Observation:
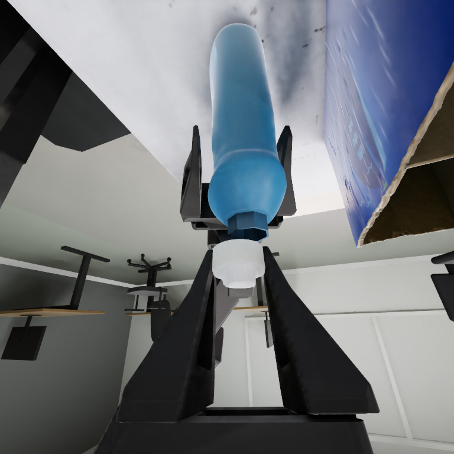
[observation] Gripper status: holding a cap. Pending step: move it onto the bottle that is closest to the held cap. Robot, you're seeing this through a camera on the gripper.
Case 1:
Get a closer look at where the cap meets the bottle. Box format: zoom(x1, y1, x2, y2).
zoom(180, 210, 300, 330)
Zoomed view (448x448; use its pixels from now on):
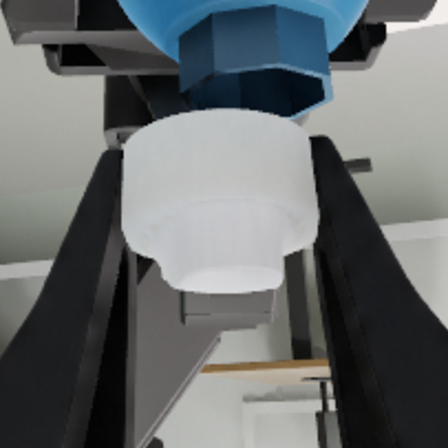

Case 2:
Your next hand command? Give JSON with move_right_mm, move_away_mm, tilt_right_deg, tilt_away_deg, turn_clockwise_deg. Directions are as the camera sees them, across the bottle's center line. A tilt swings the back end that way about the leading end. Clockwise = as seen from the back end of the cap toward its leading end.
{"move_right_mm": 7.5, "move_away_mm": -2.3, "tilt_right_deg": 0, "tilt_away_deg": 6, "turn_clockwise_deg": 0}

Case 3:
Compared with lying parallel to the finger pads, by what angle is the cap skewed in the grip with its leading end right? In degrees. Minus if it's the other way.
0
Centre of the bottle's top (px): (257, 97)
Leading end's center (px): (217, 153)
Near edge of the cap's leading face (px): (211, 109)
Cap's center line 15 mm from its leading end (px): (221, 240)
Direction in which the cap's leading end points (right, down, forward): [-0.02, -0.85, 0.52]
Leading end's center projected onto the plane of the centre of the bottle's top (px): (214, 104)
